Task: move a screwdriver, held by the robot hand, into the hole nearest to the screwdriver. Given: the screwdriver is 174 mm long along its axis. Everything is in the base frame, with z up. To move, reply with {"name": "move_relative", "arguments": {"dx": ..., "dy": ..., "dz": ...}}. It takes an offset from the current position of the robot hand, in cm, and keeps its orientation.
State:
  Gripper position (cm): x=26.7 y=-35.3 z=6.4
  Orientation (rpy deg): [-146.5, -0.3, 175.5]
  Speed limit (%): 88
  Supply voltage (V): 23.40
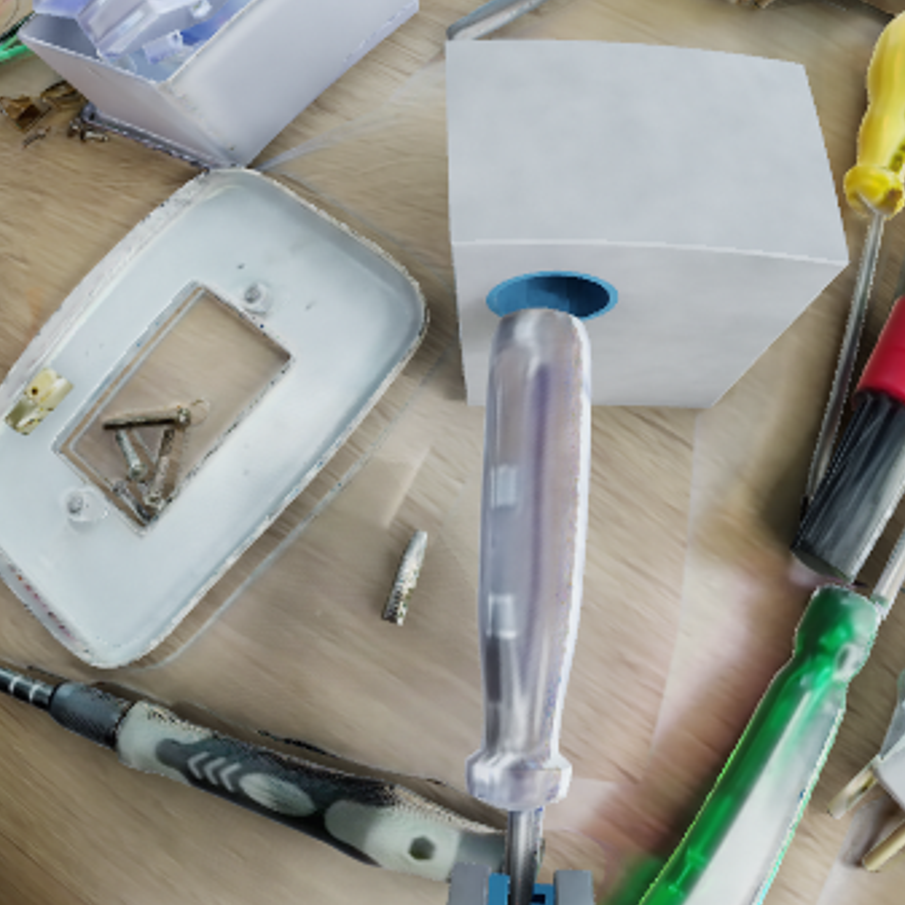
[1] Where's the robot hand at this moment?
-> x=26.7 y=-35.3 z=6.4
